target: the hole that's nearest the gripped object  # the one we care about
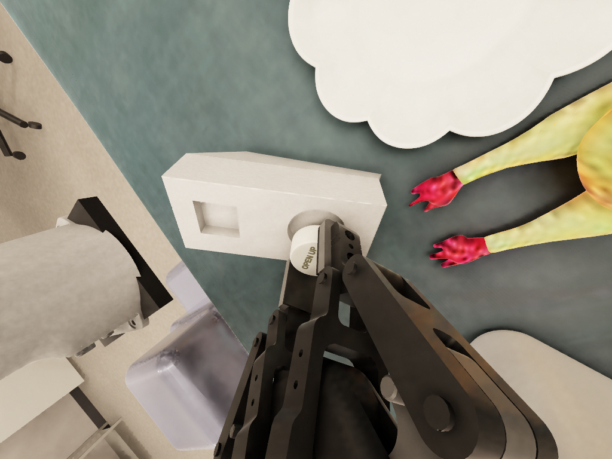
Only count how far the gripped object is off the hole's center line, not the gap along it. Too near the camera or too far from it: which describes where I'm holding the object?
Too far from it.
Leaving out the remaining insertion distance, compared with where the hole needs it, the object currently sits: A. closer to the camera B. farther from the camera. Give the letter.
B
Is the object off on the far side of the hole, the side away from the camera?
Yes
